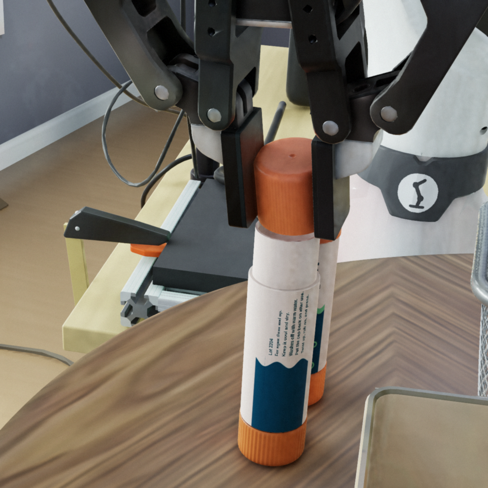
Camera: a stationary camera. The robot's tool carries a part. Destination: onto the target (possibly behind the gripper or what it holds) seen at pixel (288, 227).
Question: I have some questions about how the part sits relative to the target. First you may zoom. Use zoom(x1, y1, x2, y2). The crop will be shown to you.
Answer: zoom(200, 130, 360, 290)
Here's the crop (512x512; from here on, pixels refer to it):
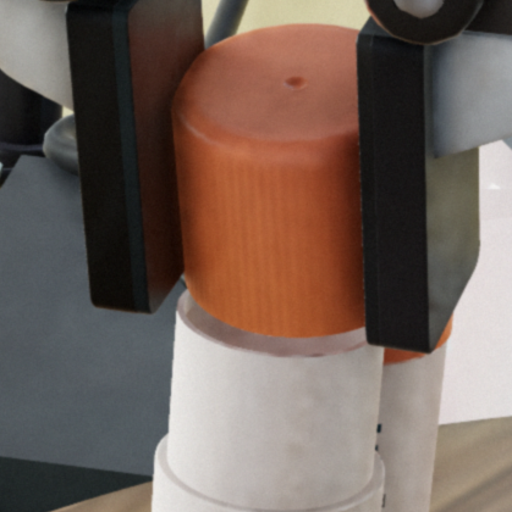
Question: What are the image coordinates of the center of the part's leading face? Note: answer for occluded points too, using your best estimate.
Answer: [306, 266]
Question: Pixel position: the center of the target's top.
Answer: [281, 311]
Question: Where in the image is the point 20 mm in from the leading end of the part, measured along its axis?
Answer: [297, 116]
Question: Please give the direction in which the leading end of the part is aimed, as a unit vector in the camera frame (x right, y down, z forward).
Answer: [0.08, 0.80, 0.60]
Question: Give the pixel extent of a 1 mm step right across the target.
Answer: 8.8
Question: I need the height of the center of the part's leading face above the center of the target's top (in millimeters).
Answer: 5.7 mm
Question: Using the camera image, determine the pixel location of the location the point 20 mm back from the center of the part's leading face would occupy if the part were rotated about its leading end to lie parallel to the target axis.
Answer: [320, 100]
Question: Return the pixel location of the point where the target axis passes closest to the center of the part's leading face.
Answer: [285, 265]
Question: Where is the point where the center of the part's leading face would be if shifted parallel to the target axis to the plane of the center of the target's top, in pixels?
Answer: [302, 312]
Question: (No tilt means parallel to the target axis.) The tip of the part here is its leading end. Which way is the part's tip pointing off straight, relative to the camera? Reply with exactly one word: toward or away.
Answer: away
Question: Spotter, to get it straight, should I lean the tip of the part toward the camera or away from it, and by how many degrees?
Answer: Toward the camera, 12°
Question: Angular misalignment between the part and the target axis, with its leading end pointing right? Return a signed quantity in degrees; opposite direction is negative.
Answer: 7
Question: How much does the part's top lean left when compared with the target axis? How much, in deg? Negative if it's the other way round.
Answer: 7
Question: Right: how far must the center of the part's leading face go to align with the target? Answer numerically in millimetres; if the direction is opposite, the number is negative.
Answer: -2.4
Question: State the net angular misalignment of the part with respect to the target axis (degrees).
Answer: 14°
